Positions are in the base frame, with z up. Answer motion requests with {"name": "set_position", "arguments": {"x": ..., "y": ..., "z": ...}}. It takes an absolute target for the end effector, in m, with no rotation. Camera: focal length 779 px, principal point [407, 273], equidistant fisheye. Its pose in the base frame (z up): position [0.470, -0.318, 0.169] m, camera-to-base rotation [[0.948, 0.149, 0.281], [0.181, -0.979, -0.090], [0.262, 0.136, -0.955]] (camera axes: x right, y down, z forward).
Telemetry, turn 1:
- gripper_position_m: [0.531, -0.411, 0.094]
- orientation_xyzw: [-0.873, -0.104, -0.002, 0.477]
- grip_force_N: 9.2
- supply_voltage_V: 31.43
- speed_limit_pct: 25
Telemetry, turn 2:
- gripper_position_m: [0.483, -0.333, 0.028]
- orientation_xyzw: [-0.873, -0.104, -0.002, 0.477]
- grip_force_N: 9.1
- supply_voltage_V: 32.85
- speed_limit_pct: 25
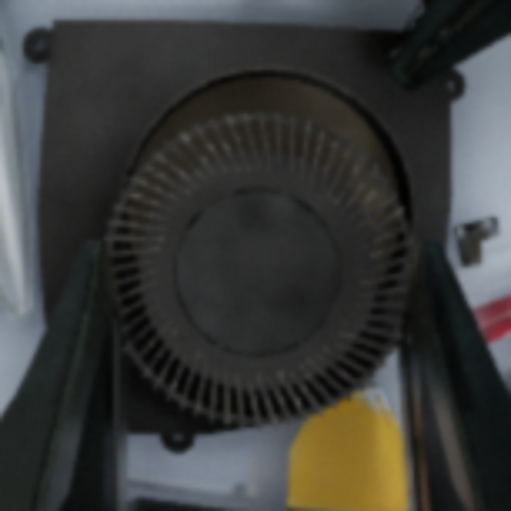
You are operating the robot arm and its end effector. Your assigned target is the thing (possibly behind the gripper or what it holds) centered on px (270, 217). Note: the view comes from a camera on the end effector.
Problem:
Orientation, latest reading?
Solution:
[-0.873, -0.104, -0.002, 0.477]

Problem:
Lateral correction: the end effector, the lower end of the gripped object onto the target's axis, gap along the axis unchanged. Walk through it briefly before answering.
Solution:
Now at [0.483, -0.333, 0.028]
Move by [0.002, 0.010, 0.000]
x: 0.483 + 0.002 = 0.485
y: -0.333 + 0.010 = -0.323
z: 0.028 + 0.000 = 0.028
So: {"name": "set_position", "arguments": {"x": 0.485, "y": -0.323, "z": 0.028}}

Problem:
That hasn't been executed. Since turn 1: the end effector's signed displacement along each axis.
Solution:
[-0.048, 0.078, -0.066]
